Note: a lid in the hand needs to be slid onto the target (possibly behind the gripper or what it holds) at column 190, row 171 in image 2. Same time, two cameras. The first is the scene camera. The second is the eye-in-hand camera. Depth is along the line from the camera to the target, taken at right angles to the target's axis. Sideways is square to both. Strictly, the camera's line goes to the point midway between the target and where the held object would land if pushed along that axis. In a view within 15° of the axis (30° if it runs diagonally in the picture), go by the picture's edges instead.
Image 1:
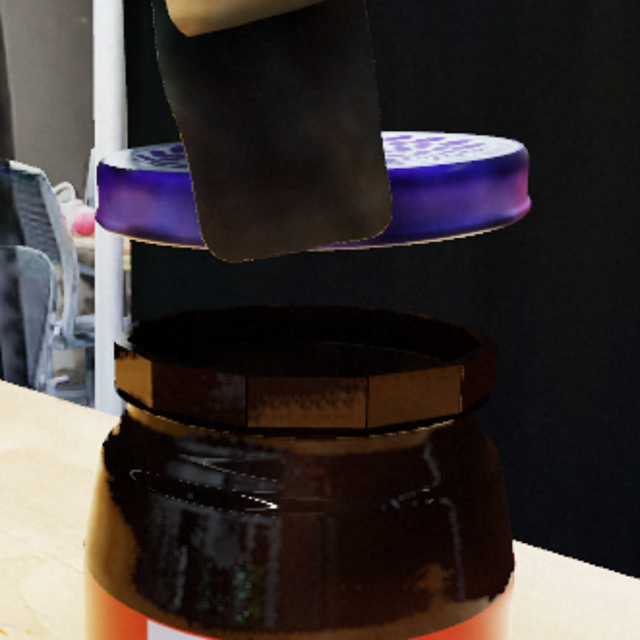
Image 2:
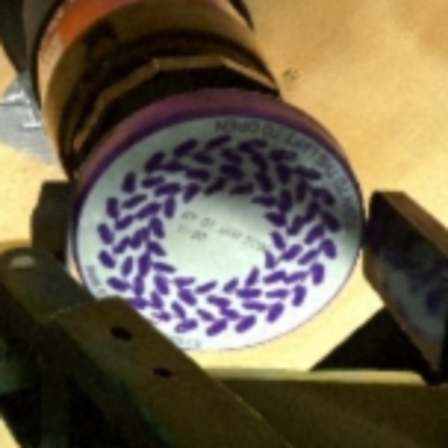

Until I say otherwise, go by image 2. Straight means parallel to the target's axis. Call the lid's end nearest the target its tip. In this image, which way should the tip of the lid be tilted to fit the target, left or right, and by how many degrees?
Left, 5 degrees
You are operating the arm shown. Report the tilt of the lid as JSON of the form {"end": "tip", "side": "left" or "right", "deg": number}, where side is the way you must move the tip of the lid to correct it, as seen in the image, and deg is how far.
{"end": "tip", "side": "left", "deg": 5}
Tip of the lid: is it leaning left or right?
Right.
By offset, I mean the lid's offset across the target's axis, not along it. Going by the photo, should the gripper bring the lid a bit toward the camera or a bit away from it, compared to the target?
A bit toward the camera, 0.6 mm.
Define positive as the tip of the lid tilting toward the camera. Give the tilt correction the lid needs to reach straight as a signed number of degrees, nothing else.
4
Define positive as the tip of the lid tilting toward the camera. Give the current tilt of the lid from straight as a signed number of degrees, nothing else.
-4
